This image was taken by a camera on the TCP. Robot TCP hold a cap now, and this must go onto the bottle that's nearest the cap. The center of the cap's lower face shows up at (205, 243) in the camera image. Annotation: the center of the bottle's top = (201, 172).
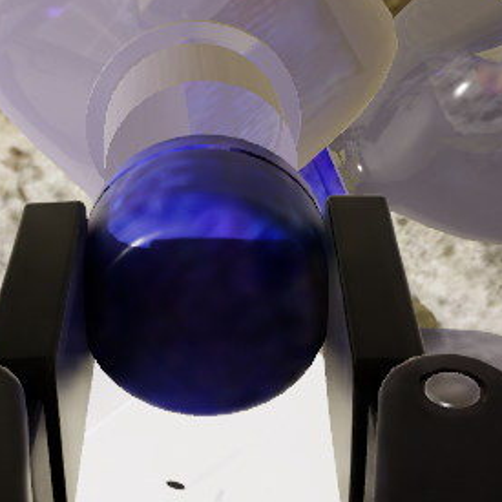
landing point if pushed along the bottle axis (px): (198, 206)
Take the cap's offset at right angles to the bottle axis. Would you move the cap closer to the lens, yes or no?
Yes
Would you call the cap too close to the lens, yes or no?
No
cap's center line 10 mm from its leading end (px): (203, 283)
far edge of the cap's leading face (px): (222, 341)
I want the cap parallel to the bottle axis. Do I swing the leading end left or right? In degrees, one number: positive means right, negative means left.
-5
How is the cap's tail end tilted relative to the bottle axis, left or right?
left
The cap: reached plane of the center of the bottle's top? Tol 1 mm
no
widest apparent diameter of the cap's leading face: 239 px
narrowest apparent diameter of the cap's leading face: 207 px
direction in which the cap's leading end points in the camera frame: [0.09, -0.50, 0.86]
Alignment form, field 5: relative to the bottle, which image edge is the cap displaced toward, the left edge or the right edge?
Left edge
